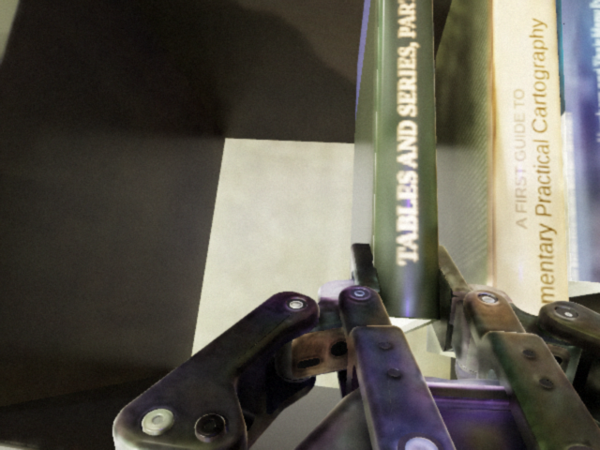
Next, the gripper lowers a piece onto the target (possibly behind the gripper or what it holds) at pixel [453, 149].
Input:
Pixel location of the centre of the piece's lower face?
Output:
(398, 133)
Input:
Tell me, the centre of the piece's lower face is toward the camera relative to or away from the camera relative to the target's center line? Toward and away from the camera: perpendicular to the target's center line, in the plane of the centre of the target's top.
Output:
toward
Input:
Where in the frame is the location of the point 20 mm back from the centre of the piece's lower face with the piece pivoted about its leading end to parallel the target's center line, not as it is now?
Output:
(364, 131)
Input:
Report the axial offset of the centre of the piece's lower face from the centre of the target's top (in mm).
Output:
34.4 mm
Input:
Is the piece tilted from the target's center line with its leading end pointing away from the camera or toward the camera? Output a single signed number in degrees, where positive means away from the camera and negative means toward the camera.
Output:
4
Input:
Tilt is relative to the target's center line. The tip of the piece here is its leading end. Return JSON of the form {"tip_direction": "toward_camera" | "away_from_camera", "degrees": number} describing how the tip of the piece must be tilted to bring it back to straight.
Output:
{"tip_direction": "toward_camera", "degrees": 4}
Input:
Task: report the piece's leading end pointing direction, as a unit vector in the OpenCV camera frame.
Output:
[1.00, 0.05, -0.07]
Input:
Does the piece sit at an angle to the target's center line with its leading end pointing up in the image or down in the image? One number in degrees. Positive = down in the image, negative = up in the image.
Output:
0
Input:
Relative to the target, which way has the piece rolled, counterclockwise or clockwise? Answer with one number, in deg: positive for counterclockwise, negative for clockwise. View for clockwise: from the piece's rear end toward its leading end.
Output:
4
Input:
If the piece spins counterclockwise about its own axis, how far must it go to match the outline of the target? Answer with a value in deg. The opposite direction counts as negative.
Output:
-4
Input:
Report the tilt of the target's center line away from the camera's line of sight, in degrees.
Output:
80°
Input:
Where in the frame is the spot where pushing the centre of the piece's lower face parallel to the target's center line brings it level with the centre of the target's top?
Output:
(460, 135)
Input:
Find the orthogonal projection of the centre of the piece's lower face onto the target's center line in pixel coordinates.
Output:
(395, 147)
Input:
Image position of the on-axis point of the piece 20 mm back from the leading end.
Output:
(364, 131)
